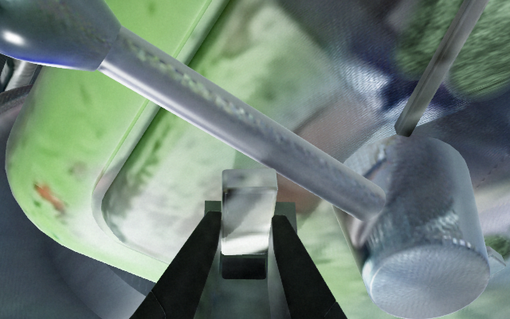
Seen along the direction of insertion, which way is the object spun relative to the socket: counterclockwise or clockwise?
It's spun counterclockwise.
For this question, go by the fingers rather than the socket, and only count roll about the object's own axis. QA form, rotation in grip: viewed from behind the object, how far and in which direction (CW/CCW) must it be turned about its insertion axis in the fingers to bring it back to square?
6° CW
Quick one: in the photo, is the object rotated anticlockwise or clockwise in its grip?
It's rotated anticlockwise in its grip.
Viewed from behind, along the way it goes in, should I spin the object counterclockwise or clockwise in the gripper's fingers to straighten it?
clockwise
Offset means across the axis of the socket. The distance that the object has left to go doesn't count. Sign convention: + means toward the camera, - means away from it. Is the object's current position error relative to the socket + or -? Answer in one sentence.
The error is +.
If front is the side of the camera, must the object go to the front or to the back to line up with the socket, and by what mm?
To the back, 6 mm.
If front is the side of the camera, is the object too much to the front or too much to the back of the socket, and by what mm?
Too much to the front, 6 mm.
